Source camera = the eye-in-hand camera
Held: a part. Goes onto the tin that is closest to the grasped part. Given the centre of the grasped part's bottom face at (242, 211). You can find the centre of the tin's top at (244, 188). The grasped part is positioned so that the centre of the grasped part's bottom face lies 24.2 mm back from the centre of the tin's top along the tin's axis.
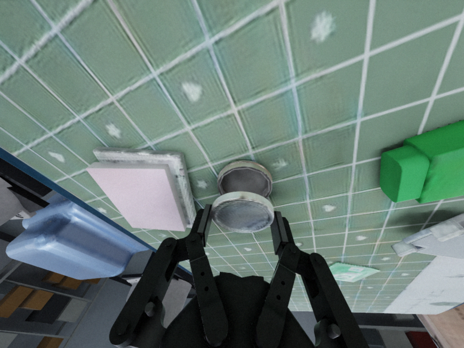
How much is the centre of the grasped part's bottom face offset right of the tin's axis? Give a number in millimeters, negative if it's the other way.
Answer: -1.5
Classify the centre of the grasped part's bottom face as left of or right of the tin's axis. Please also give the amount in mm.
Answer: Left, 1.5 mm
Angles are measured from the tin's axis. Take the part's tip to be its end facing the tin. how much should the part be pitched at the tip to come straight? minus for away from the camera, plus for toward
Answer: -3°
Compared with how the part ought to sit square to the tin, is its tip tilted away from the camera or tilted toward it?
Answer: Toward it
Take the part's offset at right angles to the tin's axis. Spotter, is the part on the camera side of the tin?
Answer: No
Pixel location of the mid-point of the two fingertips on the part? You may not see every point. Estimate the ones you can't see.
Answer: (241, 213)
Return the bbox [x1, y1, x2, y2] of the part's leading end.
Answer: [212, 191, 273, 226]
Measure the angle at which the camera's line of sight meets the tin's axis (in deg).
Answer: 45°
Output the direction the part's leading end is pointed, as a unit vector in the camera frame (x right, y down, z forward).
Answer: [0.08, -0.68, 0.73]
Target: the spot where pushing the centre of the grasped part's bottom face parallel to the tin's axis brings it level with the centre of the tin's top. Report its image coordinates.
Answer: (242, 194)
